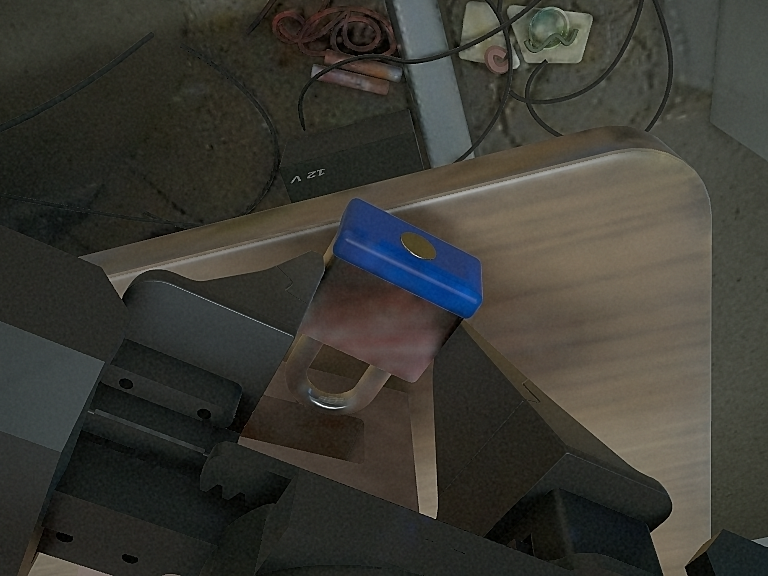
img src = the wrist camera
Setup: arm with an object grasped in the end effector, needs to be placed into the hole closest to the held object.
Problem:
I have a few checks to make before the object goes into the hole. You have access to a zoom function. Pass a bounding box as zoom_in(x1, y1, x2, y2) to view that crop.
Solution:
zoom_in(90, 100, 540, 550)
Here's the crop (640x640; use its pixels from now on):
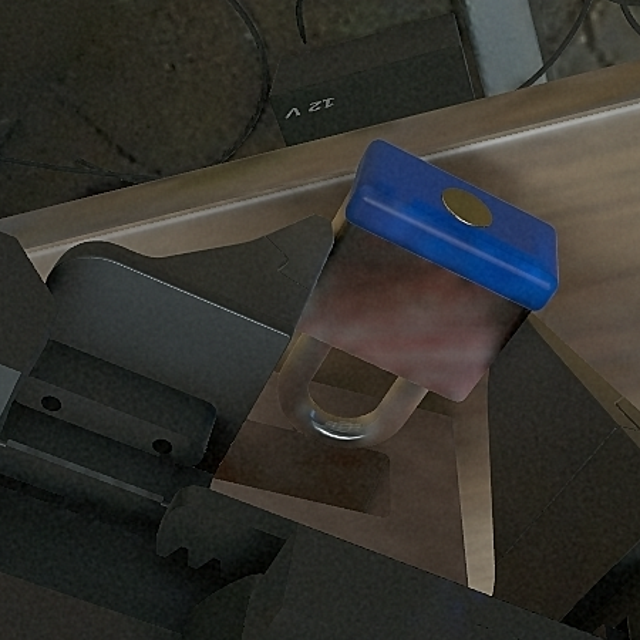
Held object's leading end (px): (316, 436)
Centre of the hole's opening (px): (302, 464)
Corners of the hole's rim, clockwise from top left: (218, 412), (389, 454), (390, 519), (204, 476)
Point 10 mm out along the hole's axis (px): (315, 432)
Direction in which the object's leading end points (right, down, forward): [-0.46, 0.71, 0.54]
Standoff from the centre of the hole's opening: 4.9 mm
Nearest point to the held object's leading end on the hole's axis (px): (308, 448)
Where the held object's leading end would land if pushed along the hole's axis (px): (310, 452)
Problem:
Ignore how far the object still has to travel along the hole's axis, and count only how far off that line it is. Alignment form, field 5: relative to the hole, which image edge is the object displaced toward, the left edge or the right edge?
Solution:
Right edge
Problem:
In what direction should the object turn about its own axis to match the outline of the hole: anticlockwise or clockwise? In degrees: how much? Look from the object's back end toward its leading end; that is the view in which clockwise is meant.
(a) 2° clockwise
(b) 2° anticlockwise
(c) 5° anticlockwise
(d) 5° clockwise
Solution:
c
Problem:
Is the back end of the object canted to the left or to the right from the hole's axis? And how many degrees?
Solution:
Right, 9°
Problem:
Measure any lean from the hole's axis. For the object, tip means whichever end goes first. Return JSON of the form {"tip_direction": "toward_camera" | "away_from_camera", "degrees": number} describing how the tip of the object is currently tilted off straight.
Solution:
{"tip_direction": "away_from_camera", "degrees": 5}
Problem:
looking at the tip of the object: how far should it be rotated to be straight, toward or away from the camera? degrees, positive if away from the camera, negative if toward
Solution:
-5°
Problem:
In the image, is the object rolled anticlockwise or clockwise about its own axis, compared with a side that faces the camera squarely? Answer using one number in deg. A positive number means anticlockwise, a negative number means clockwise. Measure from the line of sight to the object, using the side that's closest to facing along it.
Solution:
14
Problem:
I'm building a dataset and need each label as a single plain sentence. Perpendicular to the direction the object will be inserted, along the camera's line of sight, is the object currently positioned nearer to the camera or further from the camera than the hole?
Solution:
It is positioned further from the camera.
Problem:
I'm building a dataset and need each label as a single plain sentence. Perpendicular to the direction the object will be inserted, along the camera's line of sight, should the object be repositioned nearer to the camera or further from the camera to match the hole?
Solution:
It should be repositioned nearer to the camera.
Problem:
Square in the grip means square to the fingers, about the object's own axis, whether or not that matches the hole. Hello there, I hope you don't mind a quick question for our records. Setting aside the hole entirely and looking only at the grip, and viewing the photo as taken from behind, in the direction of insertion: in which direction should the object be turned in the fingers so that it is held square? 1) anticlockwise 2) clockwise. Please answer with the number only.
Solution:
1
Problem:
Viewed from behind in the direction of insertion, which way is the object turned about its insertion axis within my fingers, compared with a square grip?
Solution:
Clockwise
